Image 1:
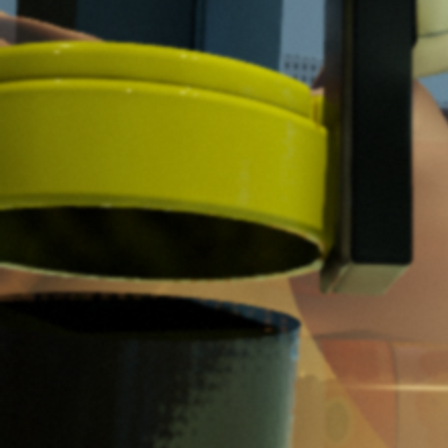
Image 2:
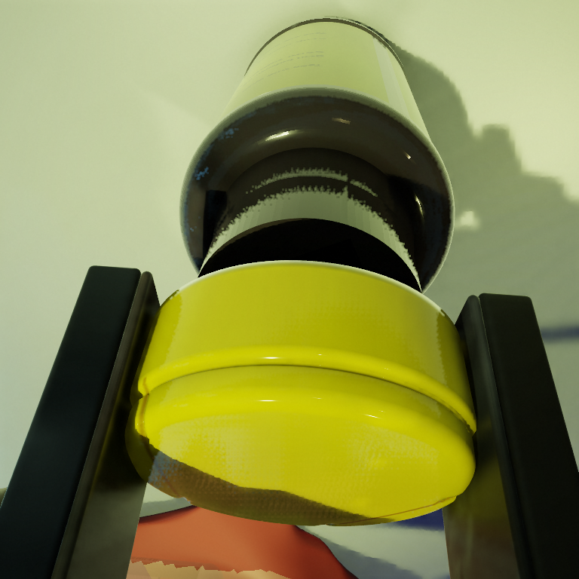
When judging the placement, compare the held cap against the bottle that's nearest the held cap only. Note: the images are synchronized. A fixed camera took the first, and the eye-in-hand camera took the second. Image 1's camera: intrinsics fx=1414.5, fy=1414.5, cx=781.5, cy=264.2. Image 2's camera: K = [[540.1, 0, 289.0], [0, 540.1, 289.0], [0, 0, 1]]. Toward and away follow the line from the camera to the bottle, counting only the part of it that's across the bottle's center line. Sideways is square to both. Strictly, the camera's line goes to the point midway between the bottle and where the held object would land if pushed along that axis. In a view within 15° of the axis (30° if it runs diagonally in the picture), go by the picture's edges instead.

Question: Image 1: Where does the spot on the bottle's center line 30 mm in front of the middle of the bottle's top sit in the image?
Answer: (152, 25)

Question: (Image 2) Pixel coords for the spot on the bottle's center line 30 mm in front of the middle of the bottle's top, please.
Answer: (293, 515)

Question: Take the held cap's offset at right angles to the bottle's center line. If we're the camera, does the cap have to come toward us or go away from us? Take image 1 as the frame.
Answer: toward us

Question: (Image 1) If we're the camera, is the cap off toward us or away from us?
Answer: away from us

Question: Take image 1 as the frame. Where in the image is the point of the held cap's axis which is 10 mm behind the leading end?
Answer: (146, 155)

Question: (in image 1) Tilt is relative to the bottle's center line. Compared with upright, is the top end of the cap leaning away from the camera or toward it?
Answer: away

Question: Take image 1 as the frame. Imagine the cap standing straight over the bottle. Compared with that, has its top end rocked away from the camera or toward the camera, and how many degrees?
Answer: Away from the camera, 18 degrees.

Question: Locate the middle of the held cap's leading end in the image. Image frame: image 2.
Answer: (303, 360)

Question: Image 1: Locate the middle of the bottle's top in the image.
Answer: (136, 312)

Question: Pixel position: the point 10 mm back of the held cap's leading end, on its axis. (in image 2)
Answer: (298, 431)

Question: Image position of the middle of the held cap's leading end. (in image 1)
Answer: (140, 247)

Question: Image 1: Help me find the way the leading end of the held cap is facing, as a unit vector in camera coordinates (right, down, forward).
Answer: [0.03, 0.98, -0.20]

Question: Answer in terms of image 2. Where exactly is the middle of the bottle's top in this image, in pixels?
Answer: (306, 323)

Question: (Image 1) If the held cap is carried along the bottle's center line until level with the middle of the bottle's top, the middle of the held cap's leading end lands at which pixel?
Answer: (136, 311)

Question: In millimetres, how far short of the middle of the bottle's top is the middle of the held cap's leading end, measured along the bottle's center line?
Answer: 6.8 mm

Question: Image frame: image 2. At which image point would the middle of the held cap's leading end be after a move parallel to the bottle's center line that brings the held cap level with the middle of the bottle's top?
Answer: (305, 327)
